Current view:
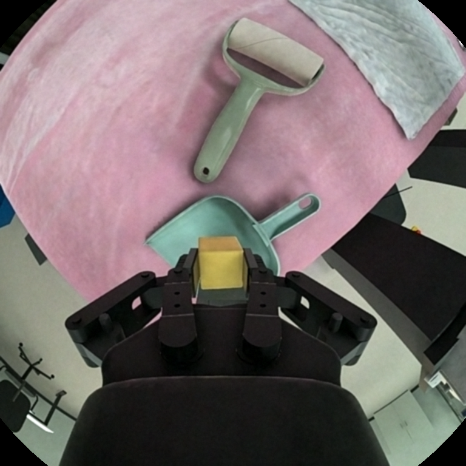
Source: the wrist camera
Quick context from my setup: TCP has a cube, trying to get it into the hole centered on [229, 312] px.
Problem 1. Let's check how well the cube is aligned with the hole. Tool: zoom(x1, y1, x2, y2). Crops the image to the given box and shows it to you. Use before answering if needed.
zoom(150, 220, 290, 360)
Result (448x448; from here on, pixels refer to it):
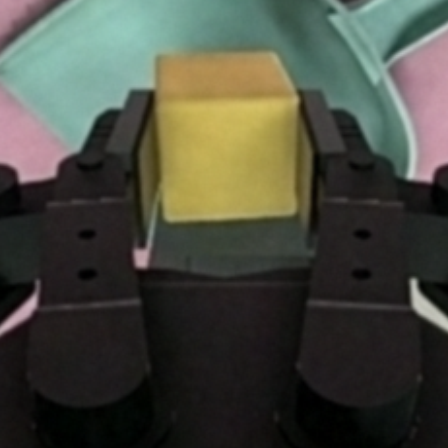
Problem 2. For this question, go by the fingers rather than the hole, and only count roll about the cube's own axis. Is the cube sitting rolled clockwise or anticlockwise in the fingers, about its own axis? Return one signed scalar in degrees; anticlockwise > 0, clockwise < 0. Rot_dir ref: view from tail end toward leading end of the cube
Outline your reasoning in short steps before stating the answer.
Across its leading end, its midline runs from [162, 190] to [285, 183]
Square in the fingers, that would run from [162, 186] to [285, 186]
So it's rolled about 6° anticlockwise
Final answer: 6
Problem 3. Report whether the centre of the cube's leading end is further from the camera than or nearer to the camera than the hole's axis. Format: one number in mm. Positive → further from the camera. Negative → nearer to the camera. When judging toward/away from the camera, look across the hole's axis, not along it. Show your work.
Leading end at [224, 187], hole at [253, 296]
Gap along the axis ≈ 19.2 mm
Pushed straight in, it lands at [224, 247]
Its miss has a component of 49.1 px further from the camera
Scale that way ≈ 2.33 px/mm
Offset = 49.1 / 2.33 = 21.1 mm
Final answer: 21.1
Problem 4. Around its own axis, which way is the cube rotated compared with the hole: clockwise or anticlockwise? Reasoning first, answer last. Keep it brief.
Across its leading end, its midline runs from [162, 190] to [285, 183]
Matched to the hole, that would run from [162, 187] to [285, 186]
So it's rolled about 6° anticlockwise
Final answer: Anticlockwise
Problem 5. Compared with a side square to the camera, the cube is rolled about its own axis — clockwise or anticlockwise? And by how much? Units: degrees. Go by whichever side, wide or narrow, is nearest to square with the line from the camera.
5 degrees anticlockwise
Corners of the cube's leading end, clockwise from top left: [161, 160], [274, 154], [297, 217], [163, 225]
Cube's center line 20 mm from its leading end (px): [223, 116]
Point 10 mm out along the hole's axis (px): [253, 265]
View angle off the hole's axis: 50 degrees
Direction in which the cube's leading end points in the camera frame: [-0.02, 0.95, 0.30]
